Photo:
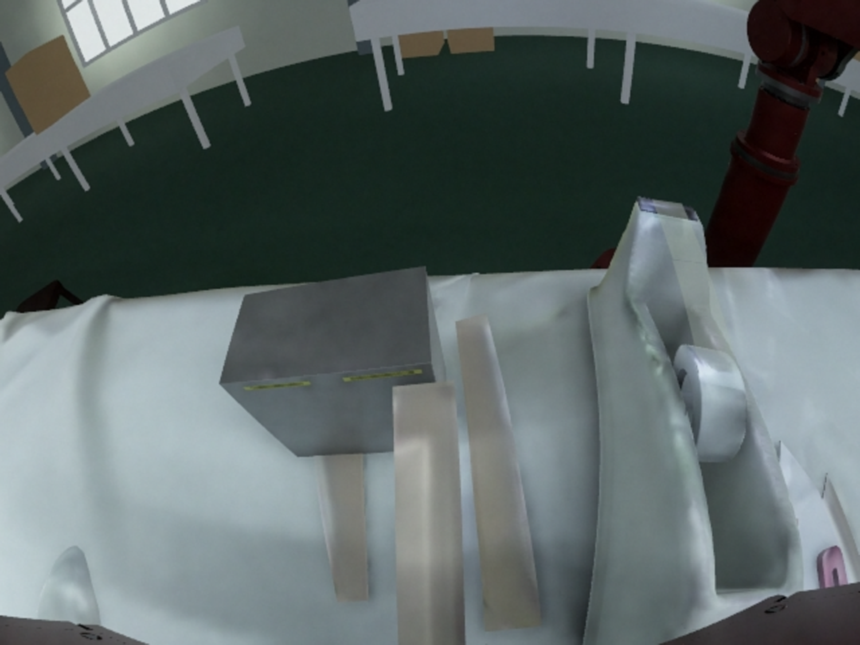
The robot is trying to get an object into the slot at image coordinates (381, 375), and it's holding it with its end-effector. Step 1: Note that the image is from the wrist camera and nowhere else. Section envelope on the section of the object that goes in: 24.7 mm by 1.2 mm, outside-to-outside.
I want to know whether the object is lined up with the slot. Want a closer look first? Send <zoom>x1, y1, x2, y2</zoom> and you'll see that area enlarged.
<zoom>260, 300, 570, 610</zoom>
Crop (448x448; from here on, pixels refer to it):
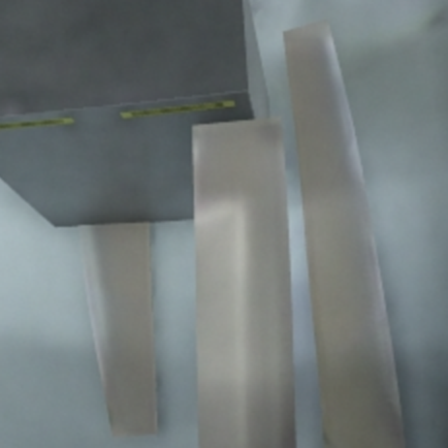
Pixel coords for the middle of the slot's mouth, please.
[176, 109]
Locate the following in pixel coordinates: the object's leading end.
[236, 120]
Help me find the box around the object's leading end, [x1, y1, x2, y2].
[192, 116, 281, 123]
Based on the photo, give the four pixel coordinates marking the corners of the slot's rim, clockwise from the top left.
[130, 112], [222, 102], [224, 106], [132, 116]
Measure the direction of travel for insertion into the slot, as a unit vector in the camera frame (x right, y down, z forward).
[-0.05, -0.77, 0.63]
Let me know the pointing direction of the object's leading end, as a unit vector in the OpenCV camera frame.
[-0.05, -0.84, 0.54]
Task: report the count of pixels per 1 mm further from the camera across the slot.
1.9
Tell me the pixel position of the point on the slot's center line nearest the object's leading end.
[176, 113]
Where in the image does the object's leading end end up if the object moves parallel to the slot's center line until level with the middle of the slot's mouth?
[236, 116]
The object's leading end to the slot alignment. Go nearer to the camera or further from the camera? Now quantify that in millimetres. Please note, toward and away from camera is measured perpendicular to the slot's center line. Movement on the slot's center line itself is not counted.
Nearer, 4.1 mm
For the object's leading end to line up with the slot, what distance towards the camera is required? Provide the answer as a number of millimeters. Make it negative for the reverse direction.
4.1
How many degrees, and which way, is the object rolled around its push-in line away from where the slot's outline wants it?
5° clockwise.
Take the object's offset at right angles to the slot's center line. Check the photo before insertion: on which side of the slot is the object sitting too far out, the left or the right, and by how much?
The right, 16.4 mm
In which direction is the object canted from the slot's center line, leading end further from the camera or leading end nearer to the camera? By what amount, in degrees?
Nearer, 6°
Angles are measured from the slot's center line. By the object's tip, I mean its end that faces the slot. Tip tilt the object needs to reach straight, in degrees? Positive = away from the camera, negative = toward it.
+6°
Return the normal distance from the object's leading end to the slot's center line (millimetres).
16.9 mm
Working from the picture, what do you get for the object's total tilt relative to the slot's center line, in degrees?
6°
